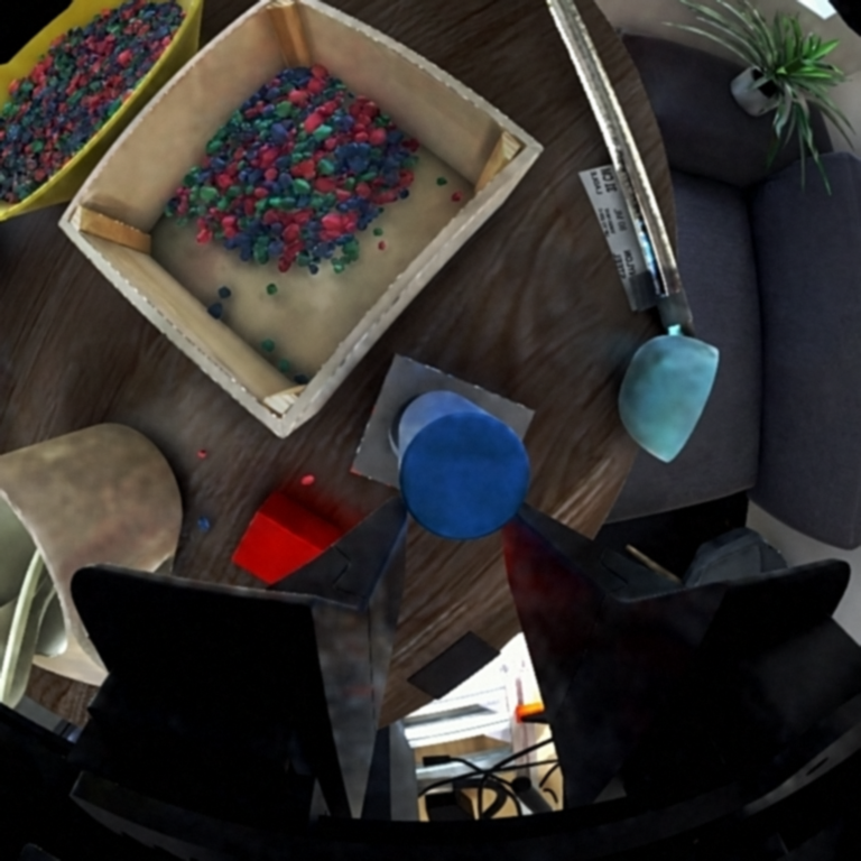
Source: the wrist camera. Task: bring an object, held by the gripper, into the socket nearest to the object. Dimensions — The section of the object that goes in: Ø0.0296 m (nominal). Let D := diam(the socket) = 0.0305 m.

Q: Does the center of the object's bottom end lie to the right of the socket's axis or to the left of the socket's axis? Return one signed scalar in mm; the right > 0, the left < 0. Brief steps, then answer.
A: Leading end at [440, 432], socket at [430, 433]
Gap along the axis ≈ 8.2 mm
Pushed straight in, it lands at [438, 428]
Its miss has a component of 8.1 px to the right
Scale that way ≈ 2.67 px/mm
Offset = 8.1 / 2.67 = 3.0 mm
Final answer: 3.0

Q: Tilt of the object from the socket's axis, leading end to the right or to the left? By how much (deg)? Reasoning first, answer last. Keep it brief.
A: Leading end at [440, 432]
50 mm back along its center line: [460, 467]
If it were straight, that would be at [461, 469]
The difference has a component of 1.0 px to the left
At about 4.11 px/mm, that's 1.0 / 4.11 = 0.2 mm
Its back end leans asin(0.2 / 50) = 0° that way
Final answer: 0°

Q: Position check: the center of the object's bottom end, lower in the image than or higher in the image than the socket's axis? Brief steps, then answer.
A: Leading end at [440, 432], socket at [430, 433]
Gap along the axis ≈ 8.2 mm
Pushed straight in, it lands at [438, 428]
Its miss has a component of 4.9 px toward the top of the picture
Scale that way ≈ 2.64 px/mm
Offset = 4.9 / 2.64 = 1.9 mm
Final answer: higher

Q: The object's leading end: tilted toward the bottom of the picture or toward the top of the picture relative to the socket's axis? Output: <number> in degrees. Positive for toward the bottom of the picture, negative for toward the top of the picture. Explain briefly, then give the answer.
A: Leading end at [440, 432]
50 mm back along its center line: [460, 467]
If it were straight, that would be at [461, 469]
The difference has a component of 2.1 px toward the top of the picture
At about 4.01 px/mm, that's 2.1 / 4.01 = 0.5 mm
Its back end leans asin(0.5 / 50) = 1° that way, so its leading end points toward the bottom of the picture
Final answer: 1
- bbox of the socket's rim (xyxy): [389, 392, 470, 472]
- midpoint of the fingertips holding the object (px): [448, 518]
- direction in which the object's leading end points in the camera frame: [-0.07, -0.16, 0.98]
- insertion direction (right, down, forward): [-0.08, -0.17, 0.98]
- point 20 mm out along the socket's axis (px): [434, 444]
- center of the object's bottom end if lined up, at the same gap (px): [431, 437]
